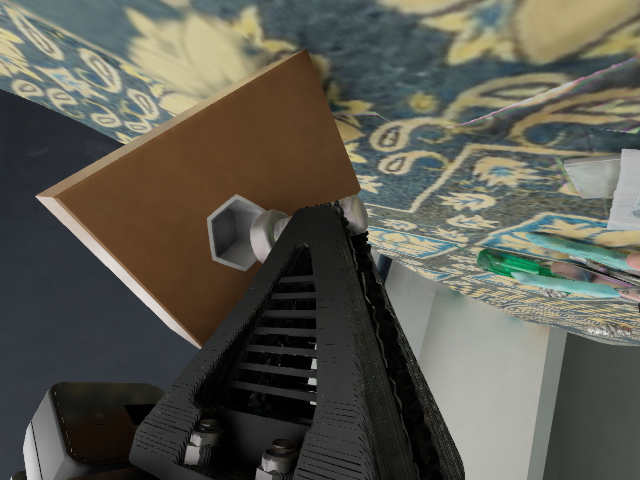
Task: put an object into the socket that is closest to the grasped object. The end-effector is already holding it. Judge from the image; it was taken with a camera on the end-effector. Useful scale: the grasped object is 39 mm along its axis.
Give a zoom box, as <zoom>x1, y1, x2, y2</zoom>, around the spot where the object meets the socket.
<zoom>170, 130, 400, 360</zoom>
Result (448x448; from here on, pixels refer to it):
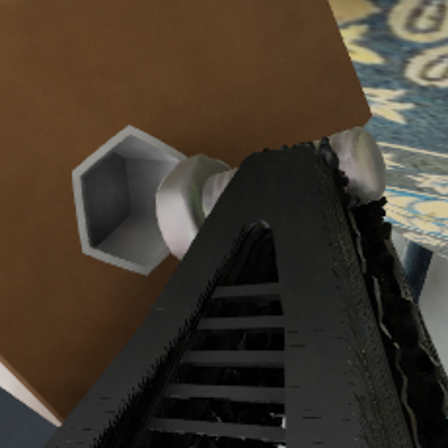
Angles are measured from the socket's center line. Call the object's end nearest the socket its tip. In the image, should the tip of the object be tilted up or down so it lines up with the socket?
up
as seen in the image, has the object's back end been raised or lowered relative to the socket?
it's been raised.
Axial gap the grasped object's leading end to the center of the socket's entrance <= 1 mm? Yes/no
No
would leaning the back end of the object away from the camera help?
no
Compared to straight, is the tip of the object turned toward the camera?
Yes
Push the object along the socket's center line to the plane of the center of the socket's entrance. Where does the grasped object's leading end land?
(141, 209)
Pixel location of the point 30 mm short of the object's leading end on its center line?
(326, 176)
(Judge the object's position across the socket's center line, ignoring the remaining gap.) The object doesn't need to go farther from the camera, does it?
No, it doesn't.
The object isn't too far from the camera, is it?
Yes, it is.
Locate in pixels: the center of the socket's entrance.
(138, 202)
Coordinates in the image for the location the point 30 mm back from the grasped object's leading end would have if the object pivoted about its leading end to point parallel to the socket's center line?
(306, 238)
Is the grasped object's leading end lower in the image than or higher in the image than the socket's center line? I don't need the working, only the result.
Lower
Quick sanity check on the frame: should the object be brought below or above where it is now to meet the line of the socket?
Above
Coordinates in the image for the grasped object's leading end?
(190, 218)
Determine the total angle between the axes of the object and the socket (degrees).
23°
